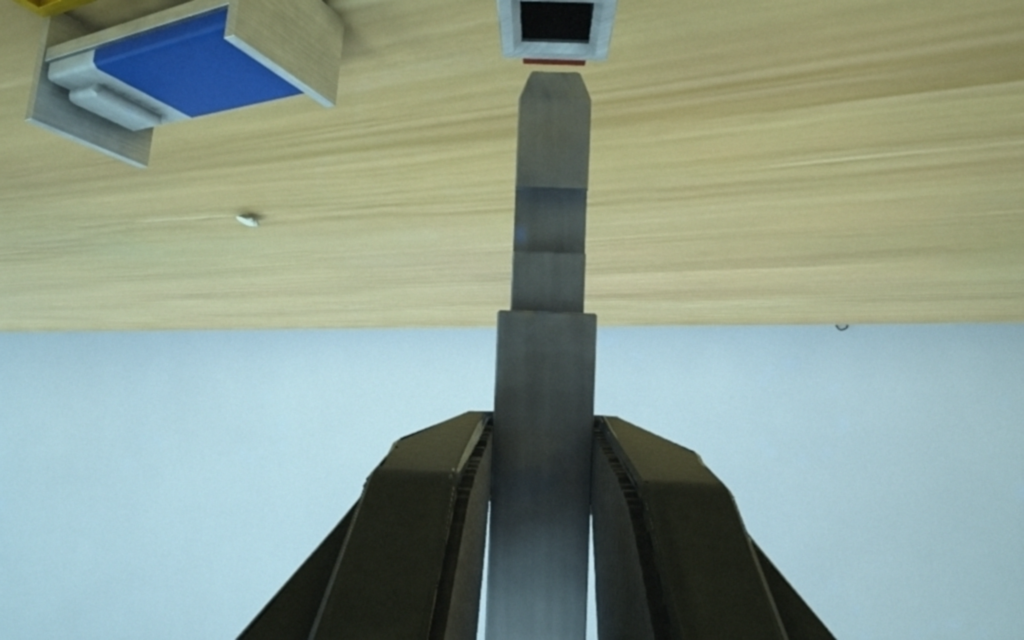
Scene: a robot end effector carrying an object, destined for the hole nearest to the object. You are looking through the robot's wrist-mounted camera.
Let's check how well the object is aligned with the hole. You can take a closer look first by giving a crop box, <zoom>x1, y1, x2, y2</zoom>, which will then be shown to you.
<zoom>340, 0, 710, 370</zoom>
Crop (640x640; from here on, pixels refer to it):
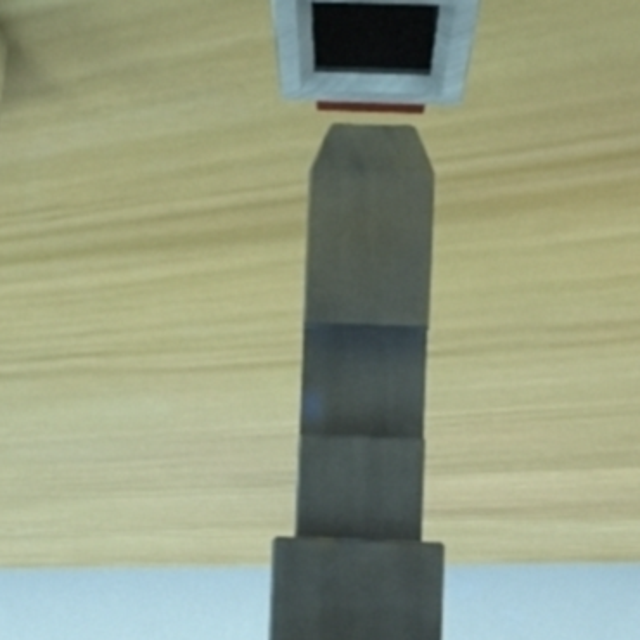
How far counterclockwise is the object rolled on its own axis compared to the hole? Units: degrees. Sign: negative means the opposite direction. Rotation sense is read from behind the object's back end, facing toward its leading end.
-1
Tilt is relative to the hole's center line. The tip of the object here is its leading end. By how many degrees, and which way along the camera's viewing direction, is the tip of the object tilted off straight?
8° toward the camera
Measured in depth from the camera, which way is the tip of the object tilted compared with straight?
Toward the camera
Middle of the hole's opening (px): (373, 49)
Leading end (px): (371, 139)
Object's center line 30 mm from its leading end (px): (356, 538)
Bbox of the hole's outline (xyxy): [304, 5, 446, 89]
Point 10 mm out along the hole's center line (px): (367, 172)
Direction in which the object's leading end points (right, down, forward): [0.04, -1.00, 0.03]
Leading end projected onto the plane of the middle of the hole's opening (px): (375, 50)
